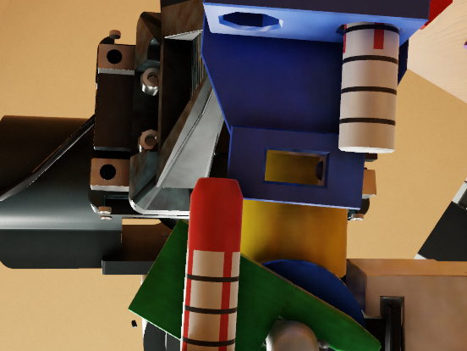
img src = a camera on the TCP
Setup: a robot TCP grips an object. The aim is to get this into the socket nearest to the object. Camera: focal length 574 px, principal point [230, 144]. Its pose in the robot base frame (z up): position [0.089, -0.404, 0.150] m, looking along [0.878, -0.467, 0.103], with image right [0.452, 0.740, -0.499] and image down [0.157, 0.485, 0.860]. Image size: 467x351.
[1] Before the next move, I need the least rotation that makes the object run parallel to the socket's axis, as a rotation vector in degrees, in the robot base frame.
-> [2, 2, -1]

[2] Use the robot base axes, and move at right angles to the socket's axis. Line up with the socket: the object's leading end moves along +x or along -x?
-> -x

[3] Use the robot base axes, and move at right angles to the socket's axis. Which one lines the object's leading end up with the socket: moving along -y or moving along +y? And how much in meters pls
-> 0.004 m +y

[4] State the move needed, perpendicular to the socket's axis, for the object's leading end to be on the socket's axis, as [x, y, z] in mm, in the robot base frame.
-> [-0.9, 4.1, -2.0]

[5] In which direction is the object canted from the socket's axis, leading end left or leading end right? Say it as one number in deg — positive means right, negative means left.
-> -1

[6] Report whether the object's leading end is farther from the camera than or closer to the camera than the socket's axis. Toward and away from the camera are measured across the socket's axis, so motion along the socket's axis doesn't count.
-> Farther

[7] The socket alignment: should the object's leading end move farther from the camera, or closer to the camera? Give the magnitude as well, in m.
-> 0.003 m closer

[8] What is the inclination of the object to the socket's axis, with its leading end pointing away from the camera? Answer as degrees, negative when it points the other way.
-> 4

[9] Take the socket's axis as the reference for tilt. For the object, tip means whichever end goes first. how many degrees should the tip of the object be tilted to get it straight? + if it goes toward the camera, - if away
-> +4°

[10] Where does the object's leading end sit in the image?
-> [218, 178]

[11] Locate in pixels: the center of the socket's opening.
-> [250, 21]

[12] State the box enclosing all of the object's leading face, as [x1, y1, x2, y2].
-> [195, 176, 240, 180]

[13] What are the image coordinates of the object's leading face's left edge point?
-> [195, 177]

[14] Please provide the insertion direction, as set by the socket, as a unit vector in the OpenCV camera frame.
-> [0.07, -1.00, 0.06]

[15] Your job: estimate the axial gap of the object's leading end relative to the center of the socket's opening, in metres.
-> 0.027

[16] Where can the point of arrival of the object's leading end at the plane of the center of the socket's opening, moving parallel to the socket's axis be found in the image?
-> [229, 24]

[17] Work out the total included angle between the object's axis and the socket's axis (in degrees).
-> 4
